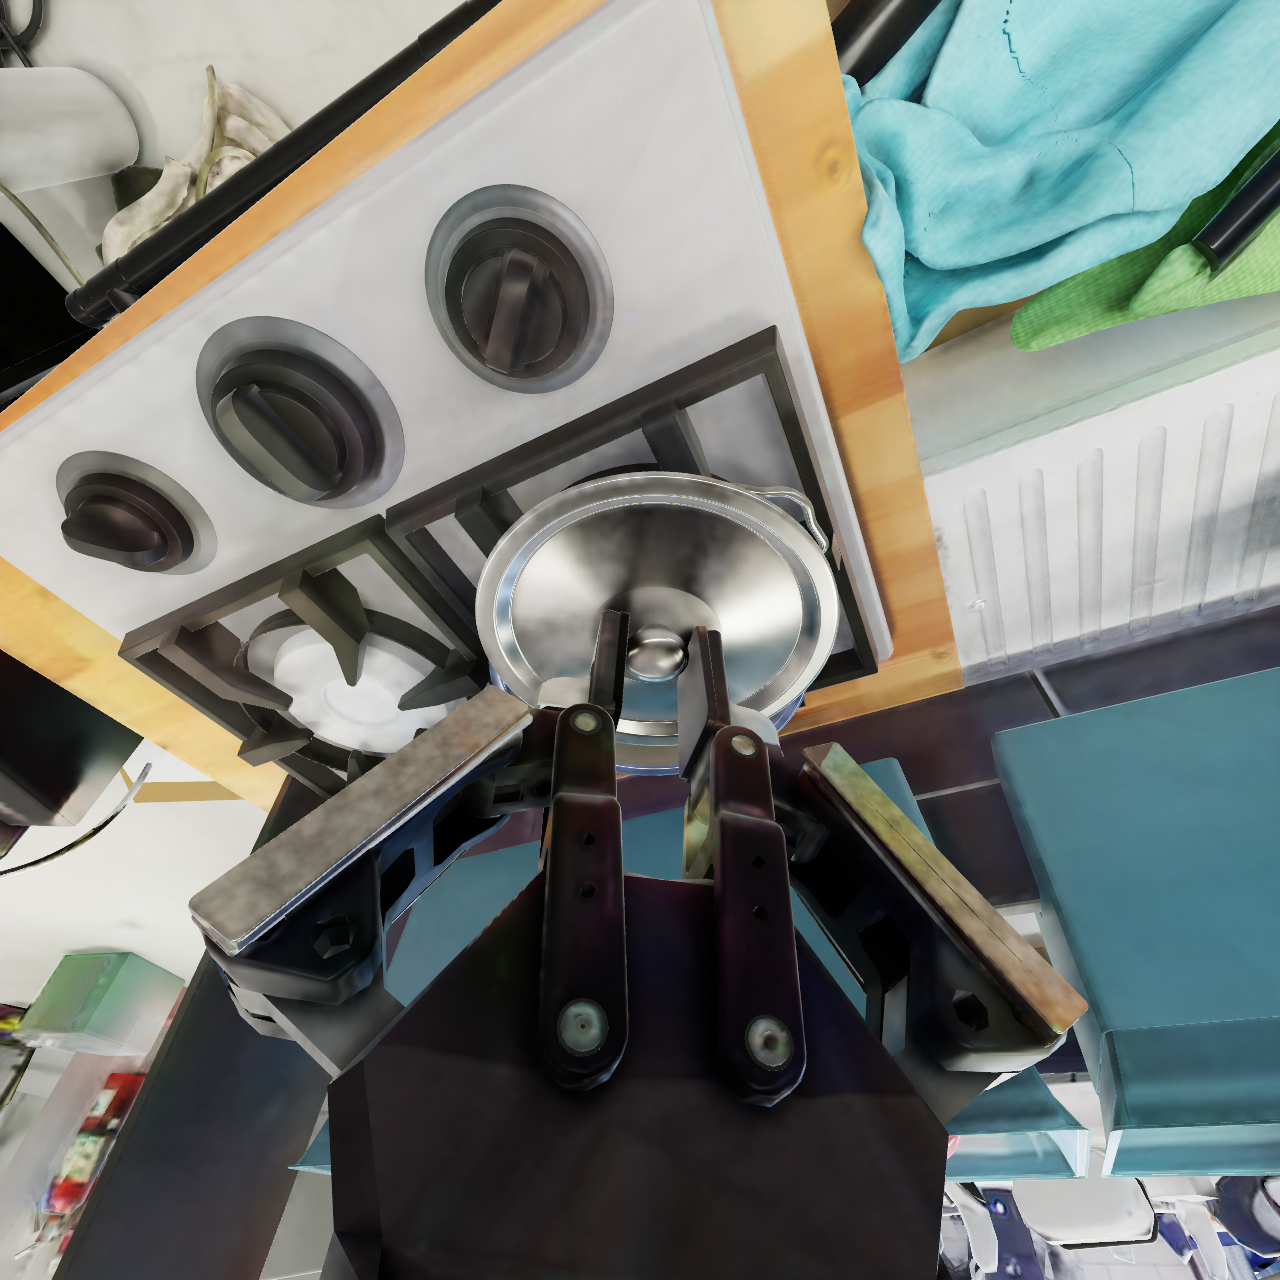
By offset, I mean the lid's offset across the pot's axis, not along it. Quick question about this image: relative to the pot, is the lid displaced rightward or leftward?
It's displaced rightward.
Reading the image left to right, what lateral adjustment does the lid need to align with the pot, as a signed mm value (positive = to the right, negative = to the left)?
-1.7 mm
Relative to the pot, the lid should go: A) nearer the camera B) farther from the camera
B
